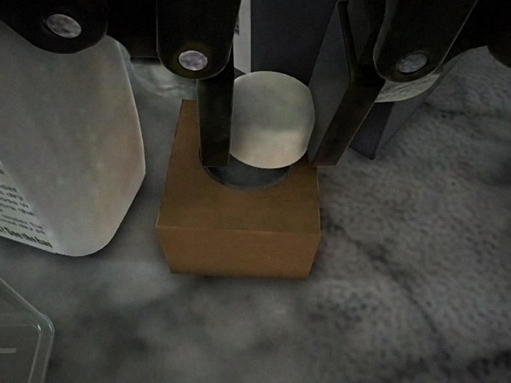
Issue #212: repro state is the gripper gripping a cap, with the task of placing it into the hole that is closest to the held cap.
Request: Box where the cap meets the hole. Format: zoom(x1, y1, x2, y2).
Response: zoom(160, 60, 360, 260)
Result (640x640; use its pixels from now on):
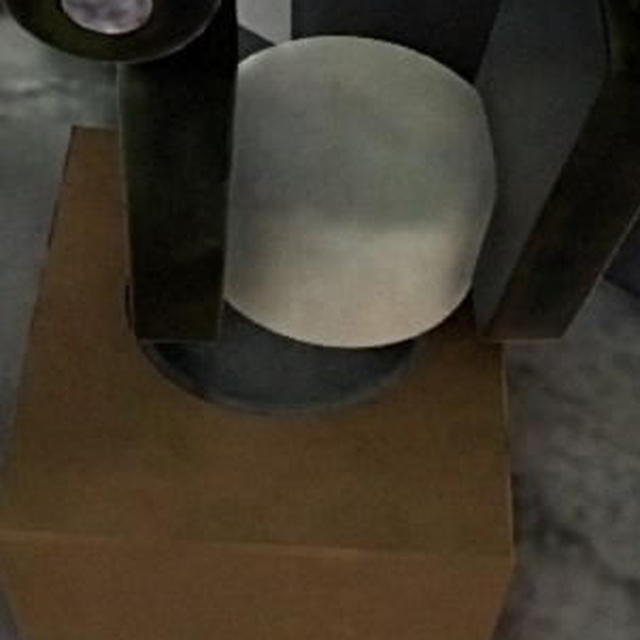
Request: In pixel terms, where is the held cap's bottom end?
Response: (335, 242)
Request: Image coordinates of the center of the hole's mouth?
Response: (282, 294)
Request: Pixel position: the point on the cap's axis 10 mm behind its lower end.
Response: (351, 159)
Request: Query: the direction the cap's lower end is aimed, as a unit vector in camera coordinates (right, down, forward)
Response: [-0.11, 0.57, 0.81]
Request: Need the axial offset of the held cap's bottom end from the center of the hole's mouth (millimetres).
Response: 4.6
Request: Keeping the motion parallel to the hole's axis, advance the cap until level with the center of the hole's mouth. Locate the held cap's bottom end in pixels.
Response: (333, 277)
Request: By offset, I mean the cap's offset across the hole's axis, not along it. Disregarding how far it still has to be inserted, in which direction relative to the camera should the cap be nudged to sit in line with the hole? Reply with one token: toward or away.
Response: toward
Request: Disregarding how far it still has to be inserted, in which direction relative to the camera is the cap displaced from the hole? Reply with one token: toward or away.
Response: away
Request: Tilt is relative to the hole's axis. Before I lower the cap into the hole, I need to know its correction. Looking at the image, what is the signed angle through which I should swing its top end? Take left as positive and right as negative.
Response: 5°
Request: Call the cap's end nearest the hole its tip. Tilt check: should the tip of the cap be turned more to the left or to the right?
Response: right
